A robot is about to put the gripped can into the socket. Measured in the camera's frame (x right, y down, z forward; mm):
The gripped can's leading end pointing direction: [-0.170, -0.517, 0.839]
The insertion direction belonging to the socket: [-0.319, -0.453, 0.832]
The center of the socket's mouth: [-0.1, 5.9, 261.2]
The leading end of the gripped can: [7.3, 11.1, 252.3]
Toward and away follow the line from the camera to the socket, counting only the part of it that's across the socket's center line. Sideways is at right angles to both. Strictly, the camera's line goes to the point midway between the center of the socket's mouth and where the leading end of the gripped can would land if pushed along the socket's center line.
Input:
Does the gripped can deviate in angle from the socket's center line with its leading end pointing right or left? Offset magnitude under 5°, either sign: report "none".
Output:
right

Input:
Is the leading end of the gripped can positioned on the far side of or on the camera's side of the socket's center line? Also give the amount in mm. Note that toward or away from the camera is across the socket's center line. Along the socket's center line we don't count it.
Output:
2 mm to the far side

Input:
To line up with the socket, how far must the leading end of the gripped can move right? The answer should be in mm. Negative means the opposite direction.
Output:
-3
